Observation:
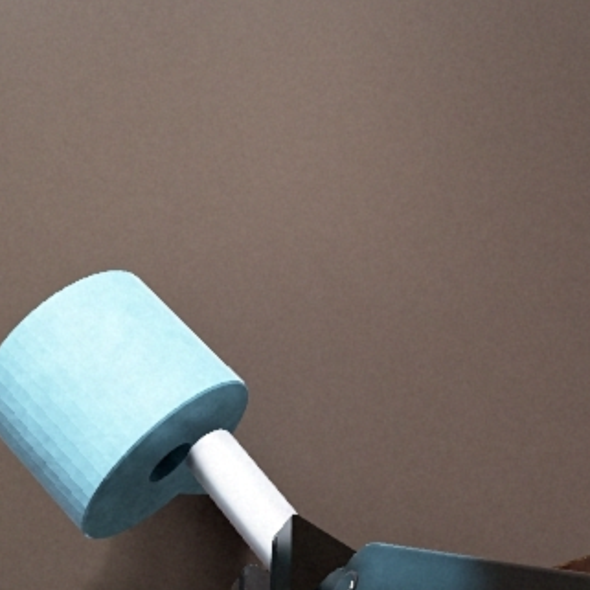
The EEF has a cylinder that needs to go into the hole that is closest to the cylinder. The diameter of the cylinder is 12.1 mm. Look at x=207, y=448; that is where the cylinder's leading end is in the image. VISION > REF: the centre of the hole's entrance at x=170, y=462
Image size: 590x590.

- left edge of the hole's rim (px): x=150, y=481
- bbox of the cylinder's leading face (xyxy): [184, 428, 229, 467]
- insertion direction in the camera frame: [-0.68, -0.66, 0.32]
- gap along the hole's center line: 6.4 mm
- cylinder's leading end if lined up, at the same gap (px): x=188, y=481
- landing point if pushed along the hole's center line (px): x=188, y=429
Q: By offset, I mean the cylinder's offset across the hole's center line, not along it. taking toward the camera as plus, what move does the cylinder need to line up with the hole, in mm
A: -9.0 mm
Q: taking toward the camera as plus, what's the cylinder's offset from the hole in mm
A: +9.0 mm
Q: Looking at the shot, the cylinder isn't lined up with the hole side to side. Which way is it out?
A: Right
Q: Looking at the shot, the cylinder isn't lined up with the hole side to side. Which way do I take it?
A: Left
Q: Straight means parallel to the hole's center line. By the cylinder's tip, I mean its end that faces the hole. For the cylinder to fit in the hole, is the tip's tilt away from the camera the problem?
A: Yes
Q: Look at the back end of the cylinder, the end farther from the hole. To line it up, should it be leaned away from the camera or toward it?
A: Away
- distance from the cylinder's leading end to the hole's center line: 12.3 mm
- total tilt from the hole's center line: 12°
